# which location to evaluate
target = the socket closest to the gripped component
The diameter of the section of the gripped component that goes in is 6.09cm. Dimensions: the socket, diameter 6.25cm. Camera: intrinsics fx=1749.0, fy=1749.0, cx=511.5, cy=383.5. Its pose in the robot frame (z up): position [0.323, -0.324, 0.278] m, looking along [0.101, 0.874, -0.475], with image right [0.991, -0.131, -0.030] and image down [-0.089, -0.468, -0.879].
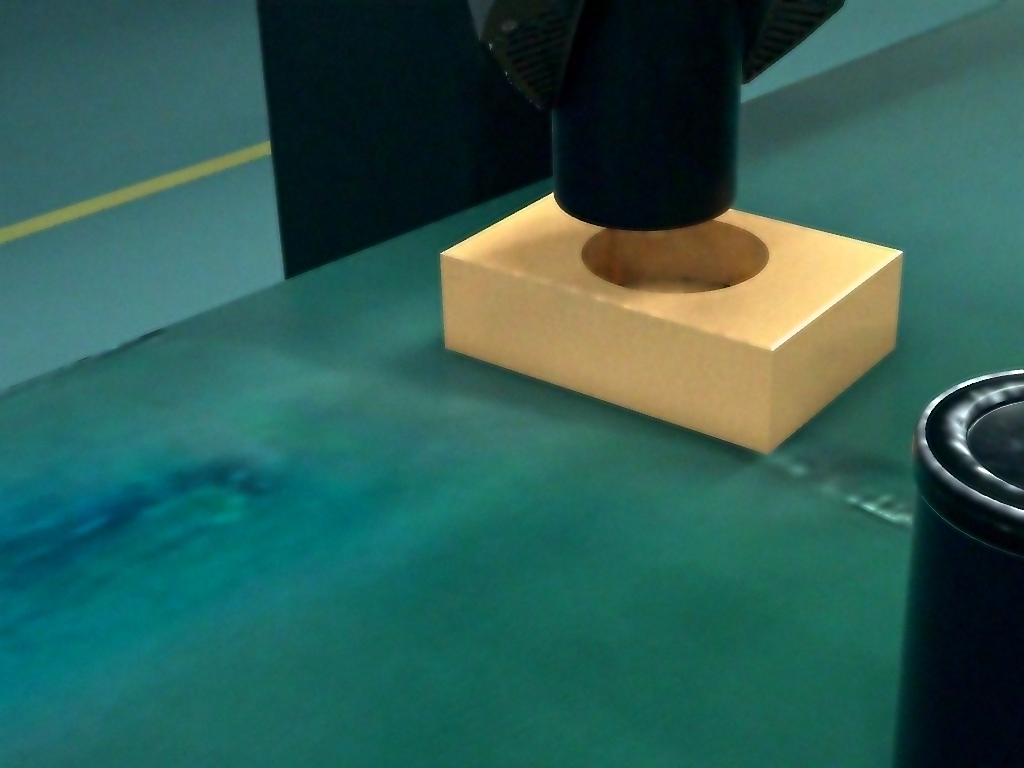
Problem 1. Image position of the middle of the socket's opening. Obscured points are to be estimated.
[674, 253]

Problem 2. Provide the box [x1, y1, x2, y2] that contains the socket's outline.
[581, 216, 769, 293]

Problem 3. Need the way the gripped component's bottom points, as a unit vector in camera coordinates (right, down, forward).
[0.03, 0.87, 0.48]

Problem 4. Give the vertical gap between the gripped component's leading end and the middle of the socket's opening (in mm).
19 mm

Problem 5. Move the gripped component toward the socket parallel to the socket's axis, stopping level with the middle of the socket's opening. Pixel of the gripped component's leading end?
[644, 247]

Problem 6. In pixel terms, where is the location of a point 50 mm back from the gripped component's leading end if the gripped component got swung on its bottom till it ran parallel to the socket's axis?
[646, 48]

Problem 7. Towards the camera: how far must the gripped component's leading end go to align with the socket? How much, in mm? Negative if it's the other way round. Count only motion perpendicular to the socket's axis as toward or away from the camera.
5

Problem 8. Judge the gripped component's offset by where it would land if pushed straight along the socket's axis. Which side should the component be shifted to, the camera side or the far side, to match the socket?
The camera side, 5 mm.

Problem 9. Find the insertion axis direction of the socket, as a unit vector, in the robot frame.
[0.00, 0.00, -1.00]

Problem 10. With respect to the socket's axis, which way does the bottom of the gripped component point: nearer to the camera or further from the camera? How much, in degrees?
Further, 1 degree

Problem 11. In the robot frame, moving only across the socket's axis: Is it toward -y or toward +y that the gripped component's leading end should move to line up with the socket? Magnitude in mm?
-y, 7 mm

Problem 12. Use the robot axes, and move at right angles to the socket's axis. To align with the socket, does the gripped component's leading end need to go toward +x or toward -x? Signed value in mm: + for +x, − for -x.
9

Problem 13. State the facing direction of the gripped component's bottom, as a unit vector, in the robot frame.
[0.00, 0.01, -1.00]

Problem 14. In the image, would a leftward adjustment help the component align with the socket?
No

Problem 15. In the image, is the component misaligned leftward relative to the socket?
Yes
